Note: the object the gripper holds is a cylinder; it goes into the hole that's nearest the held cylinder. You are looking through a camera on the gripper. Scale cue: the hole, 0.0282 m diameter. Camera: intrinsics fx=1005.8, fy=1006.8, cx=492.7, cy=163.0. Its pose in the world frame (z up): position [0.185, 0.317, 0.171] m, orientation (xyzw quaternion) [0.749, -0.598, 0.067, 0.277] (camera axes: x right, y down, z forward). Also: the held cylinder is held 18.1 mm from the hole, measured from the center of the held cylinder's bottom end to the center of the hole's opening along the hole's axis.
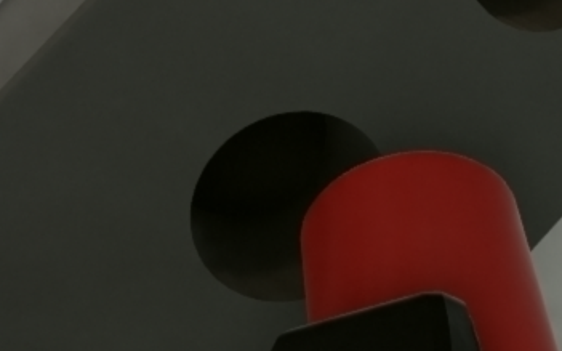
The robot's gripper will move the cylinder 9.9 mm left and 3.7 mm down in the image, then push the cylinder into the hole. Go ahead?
No. Swing the cylinder's rear end 12 deg right and 24 deg up in the image, pivoting on its leading end. Then make that move, and push it straight in.

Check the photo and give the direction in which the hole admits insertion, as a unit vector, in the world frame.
[0.00, 0.00, -1.00]

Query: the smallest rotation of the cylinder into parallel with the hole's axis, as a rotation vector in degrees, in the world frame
[4, 27, 0]

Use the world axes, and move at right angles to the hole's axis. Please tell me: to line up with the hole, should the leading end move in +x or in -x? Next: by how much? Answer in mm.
-x, 6.5 mm

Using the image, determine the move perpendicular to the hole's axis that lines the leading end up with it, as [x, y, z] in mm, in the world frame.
[-6.5, 8.3, 0.0]

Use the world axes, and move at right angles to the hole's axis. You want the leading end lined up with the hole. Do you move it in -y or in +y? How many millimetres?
+y, 8.3 mm

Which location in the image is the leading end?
(409, 222)

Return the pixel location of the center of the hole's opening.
(295, 209)

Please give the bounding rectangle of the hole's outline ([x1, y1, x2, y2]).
[190, 111, 392, 301]

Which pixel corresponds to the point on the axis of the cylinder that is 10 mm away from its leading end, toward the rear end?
(421, 285)

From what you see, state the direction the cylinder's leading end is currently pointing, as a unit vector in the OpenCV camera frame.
[-0.20, -0.71, 0.67]

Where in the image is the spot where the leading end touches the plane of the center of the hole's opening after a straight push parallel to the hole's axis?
(362, 172)
